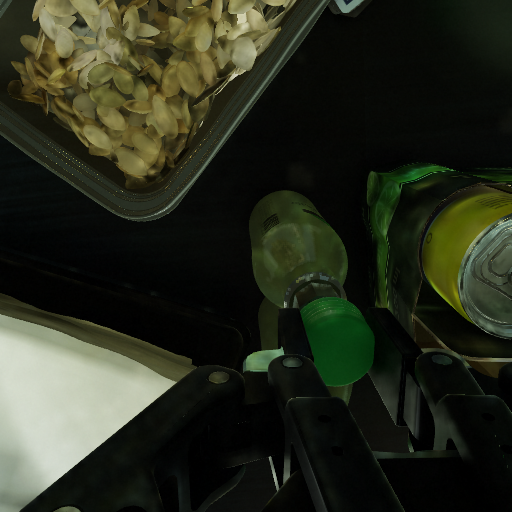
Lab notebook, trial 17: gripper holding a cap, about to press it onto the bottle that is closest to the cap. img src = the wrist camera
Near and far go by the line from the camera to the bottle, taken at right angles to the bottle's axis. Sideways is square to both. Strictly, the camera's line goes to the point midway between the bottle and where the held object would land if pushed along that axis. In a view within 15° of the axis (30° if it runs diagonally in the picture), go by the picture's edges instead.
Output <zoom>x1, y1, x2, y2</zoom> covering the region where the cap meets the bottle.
<zoom>270, 260, 400, 390</zoom>
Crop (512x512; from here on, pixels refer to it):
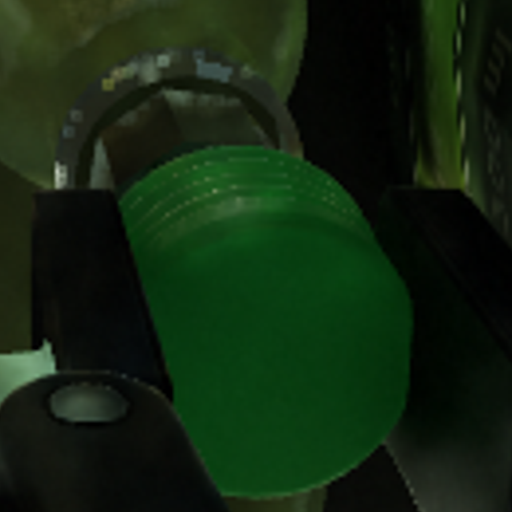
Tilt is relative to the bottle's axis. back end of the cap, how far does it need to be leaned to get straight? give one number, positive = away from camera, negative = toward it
+2°
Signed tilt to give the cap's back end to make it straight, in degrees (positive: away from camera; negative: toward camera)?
+2°
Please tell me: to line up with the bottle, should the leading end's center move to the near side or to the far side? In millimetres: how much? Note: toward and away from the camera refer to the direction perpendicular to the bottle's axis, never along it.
2 mm to the far side
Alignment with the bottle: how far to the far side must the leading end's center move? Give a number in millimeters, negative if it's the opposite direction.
2
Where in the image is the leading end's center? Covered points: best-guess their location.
[227, 275]
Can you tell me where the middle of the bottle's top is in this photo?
[207, 238]
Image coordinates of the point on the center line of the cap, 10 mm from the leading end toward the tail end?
[249, 321]
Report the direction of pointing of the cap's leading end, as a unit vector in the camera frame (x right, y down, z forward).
[-0.04, -0.24, 0.97]
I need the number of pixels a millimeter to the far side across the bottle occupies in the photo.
9.5
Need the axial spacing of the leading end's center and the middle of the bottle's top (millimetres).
12
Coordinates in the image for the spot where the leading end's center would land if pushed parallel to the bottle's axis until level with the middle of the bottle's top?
[205, 221]
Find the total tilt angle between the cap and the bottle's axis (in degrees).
2
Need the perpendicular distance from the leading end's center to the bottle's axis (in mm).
2
